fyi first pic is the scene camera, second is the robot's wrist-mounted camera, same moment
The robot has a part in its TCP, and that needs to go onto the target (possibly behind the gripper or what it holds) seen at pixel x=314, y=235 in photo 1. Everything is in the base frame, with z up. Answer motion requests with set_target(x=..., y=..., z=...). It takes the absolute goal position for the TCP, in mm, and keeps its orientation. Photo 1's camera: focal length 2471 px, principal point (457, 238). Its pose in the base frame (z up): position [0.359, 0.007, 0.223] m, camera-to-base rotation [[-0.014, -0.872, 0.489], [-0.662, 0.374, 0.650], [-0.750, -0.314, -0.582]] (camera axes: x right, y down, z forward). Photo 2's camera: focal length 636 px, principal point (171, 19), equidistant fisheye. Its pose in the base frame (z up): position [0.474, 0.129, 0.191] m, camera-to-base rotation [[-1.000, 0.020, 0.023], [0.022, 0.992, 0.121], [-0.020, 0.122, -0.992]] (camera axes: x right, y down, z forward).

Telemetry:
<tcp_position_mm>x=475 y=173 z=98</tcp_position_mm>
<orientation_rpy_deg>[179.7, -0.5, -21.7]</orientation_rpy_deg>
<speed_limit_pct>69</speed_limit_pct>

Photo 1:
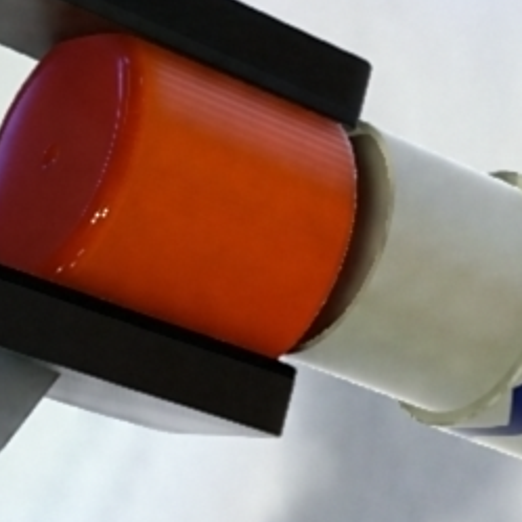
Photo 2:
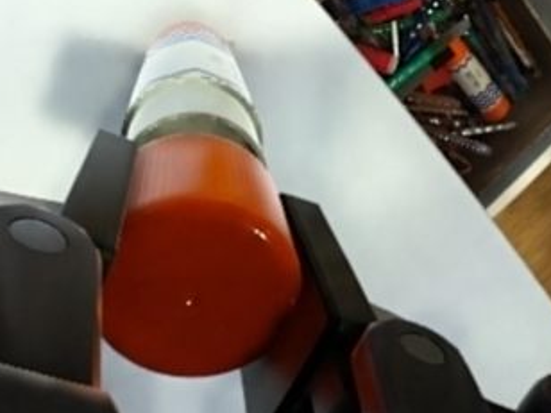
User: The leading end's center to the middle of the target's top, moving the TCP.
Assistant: set_target(x=475, y=169, z=96)
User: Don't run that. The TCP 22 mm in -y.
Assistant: set_target(x=475, y=151, z=98)
